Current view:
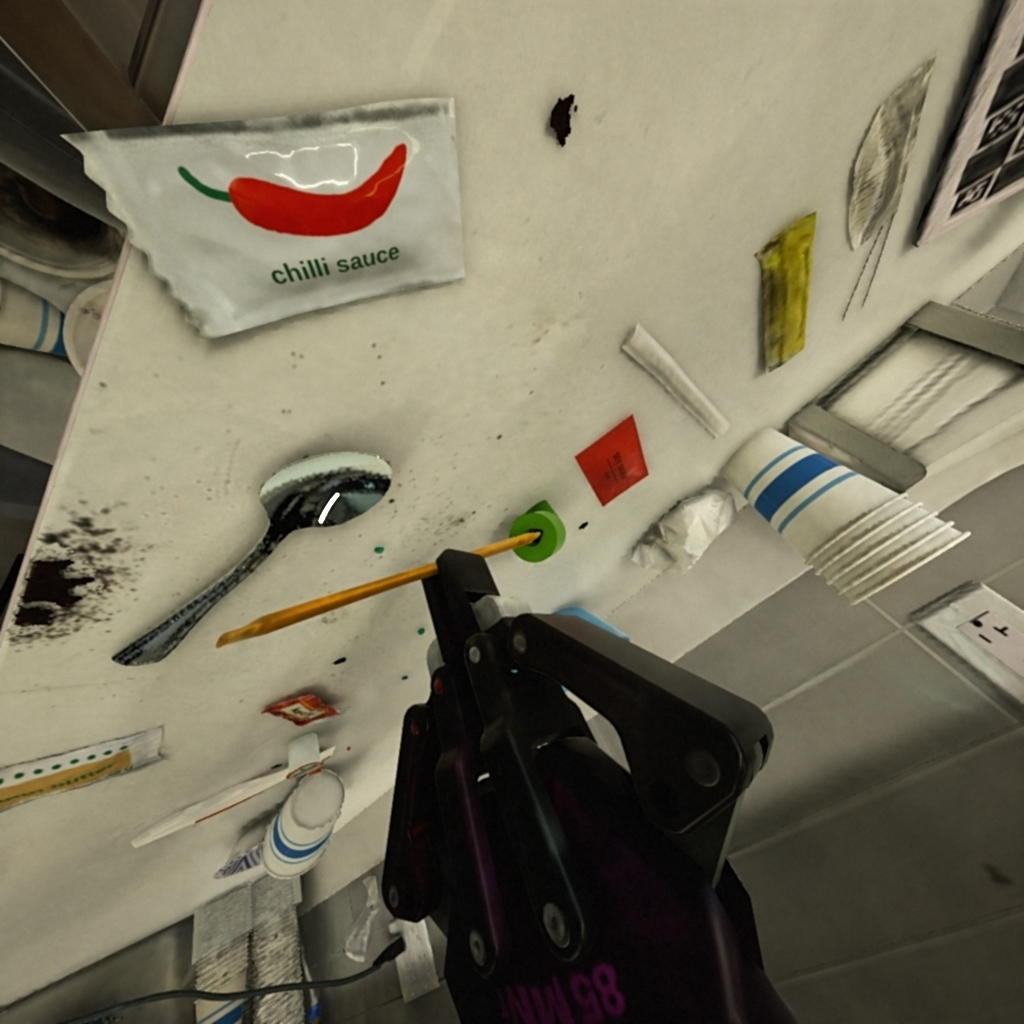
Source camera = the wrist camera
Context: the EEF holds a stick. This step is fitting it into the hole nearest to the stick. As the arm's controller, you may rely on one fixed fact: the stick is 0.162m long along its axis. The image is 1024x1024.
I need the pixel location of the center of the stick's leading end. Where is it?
(534, 536)
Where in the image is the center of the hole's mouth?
(532, 537)
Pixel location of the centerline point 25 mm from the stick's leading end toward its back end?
(515, 542)
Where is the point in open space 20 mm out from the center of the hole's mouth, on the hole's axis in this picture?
(522, 540)
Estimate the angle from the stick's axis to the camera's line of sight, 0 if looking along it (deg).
27
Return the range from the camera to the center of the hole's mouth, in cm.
23.1 cm
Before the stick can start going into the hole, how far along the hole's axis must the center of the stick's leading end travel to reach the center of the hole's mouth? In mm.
10.7 mm
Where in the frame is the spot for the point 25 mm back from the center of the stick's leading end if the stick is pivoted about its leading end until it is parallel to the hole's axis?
(522, 540)
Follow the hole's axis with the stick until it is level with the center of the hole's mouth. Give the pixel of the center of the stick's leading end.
(539, 534)
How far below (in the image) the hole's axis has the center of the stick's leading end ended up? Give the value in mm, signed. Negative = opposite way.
-0.4
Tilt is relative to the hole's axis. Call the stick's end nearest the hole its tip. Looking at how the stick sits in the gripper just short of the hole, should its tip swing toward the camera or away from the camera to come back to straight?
Its tip should swing 10° away from the camera.
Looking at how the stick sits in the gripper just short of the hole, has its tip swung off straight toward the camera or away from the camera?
Its tip has swung 10° toward the camera.
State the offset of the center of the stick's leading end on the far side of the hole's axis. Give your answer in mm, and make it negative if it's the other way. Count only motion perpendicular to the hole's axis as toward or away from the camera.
-5.1
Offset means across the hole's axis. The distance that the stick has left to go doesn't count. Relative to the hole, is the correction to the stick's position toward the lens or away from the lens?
Away from the lens
